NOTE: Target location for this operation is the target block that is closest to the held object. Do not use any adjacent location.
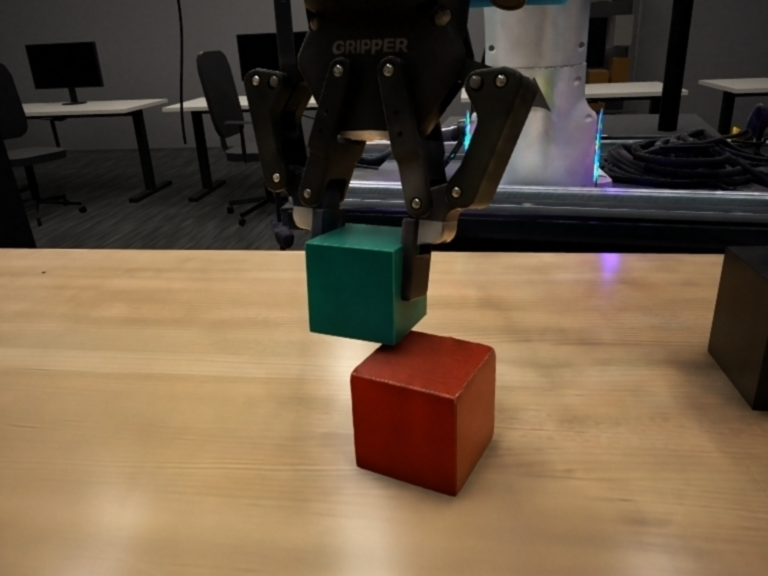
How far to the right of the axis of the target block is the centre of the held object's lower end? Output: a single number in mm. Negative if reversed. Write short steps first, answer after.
Leading end at (370, 323), target block at (425, 358)
Gap along the axis ≈ 3.1 mm
Pushed straight on, it lands at (370, 329)
Its miss has a component of 53.4 px left
Scale that way ≈ 2.11 px/mm
Offset = 53.4 / 2.11 = 25.3 mm
Answer: -25.3

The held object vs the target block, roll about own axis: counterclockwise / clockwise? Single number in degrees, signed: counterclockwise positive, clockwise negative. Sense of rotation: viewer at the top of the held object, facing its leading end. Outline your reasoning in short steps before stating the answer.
Across its leading end, its midline runs from (329, 317) to (412, 329)
Matched to the target block, that would run from (331, 316) to (410, 331)
So it's rolled about 5° counterclockwise
Answer: 5

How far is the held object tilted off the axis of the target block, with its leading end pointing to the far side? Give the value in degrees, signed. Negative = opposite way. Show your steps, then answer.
Leading end at (370, 323)
30 mm back along its center line: (369, 265)
If it were straight, that would be at (367, 266)
The difference has a component of 1.4 px to the far side
At about 0.71 px/mm, that's 1.4 / 0.71 = 2.0 mm
Its top leans asin(2.0 / 30) = 4° that way, so its leading end points to the near side
Answer: -4

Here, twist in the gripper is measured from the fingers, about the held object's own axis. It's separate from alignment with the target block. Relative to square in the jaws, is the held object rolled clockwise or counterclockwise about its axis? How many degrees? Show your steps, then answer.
Across its leading end, its midline runs from (329, 317) to (412, 329)
Square in the fingers, that would run from (331, 316) to (411, 331)
So it's rolled about 5° counterclockwise
Answer: counterclockwise, 5 degrees

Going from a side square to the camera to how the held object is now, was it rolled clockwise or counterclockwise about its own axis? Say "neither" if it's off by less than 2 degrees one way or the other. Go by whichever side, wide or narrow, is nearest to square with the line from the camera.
clockwise

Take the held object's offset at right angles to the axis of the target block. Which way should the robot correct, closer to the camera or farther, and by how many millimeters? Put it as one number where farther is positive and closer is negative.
-32.5 mm

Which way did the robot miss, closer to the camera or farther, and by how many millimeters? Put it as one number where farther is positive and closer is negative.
+32.5 mm

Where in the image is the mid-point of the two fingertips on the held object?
(367, 294)

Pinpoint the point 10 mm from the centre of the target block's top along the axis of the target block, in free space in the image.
(424, 338)

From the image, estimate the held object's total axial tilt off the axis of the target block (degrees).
4 degrees
